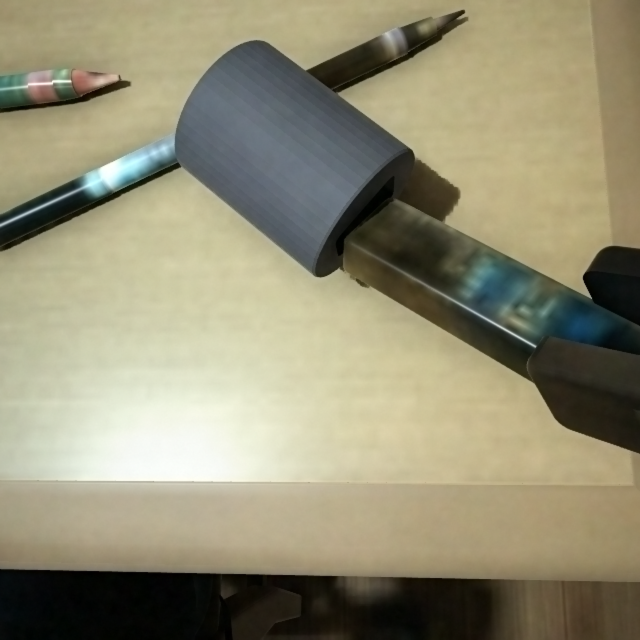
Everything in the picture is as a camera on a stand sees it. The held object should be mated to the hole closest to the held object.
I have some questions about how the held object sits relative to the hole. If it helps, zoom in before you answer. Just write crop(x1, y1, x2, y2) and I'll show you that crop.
crop(260, 130, 640, 510)
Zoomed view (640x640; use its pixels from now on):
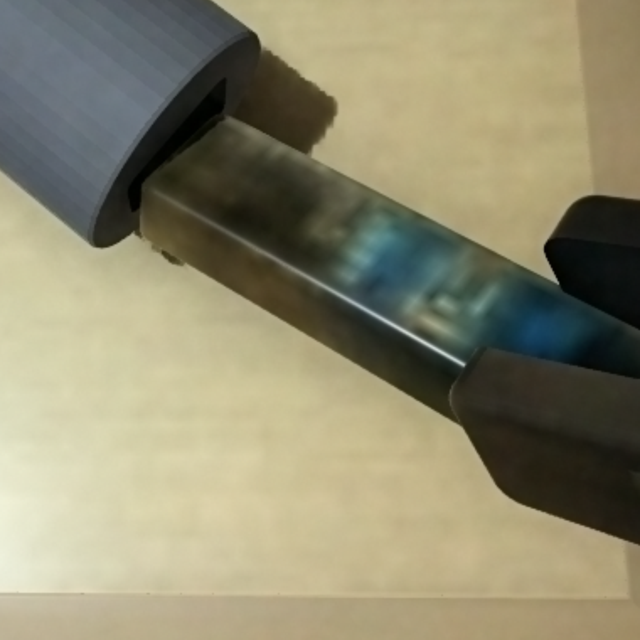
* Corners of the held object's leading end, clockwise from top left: [135, 181], [218, 103], [213, 162], [134, 238]

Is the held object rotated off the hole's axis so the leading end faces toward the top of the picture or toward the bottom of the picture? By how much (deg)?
8.6° down

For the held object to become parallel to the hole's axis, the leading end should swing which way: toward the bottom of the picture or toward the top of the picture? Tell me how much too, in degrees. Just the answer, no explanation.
8.6° up
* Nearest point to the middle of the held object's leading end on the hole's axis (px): [189, 156]
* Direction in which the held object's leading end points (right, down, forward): [-0.78, -0.50, 0.39]
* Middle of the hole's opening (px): [177, 146]
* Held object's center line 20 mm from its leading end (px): [302, 241]

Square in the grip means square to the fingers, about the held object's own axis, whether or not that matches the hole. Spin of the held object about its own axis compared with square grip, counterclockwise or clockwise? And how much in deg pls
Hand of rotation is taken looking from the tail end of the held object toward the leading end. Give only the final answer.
12.0° clockwise
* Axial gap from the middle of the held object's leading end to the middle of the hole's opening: 2 mm
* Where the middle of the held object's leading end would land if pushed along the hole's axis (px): [164, 162]
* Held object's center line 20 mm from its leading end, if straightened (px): [292, 263]

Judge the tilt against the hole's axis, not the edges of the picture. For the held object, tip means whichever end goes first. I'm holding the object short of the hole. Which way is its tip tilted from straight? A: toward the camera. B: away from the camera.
B
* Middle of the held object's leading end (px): [176, 171]

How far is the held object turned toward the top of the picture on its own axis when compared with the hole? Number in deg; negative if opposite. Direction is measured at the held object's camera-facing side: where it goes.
22.6

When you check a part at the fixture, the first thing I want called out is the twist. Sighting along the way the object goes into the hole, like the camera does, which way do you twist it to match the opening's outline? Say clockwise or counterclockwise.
counterclockwise
